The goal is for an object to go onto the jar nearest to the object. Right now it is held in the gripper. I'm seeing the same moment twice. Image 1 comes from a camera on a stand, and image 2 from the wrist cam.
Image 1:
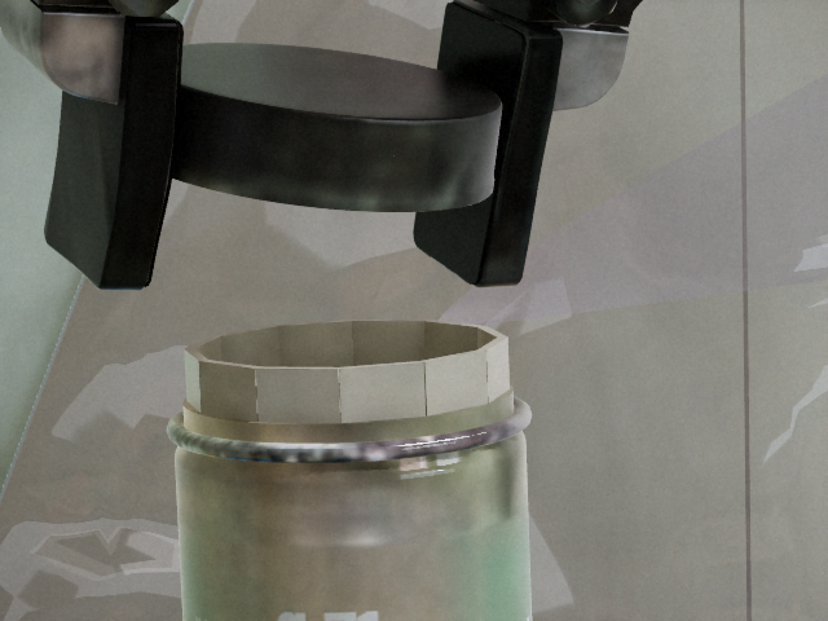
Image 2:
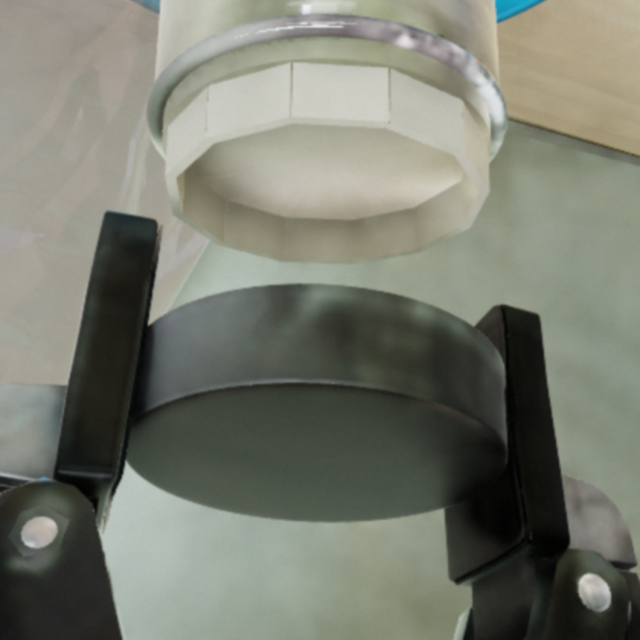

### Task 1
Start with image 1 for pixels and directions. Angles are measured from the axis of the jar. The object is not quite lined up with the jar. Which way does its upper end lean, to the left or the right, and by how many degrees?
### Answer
To the right, 9°

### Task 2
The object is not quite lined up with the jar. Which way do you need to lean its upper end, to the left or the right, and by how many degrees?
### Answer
To the left, 9°

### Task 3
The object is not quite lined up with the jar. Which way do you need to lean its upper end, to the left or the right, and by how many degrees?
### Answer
To the left, 9°

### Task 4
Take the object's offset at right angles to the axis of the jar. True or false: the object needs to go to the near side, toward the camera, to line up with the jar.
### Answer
True

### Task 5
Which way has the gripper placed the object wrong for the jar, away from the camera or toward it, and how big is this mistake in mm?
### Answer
Away from the camera, 4.8 mm.

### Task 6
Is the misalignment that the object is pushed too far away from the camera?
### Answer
Yes

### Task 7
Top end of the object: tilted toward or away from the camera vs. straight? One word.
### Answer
toward

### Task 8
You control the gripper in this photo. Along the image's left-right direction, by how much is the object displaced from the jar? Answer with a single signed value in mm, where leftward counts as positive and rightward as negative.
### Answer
+3.6 mm

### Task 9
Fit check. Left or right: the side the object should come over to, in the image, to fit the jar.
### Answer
Right

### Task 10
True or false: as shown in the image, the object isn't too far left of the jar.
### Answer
False
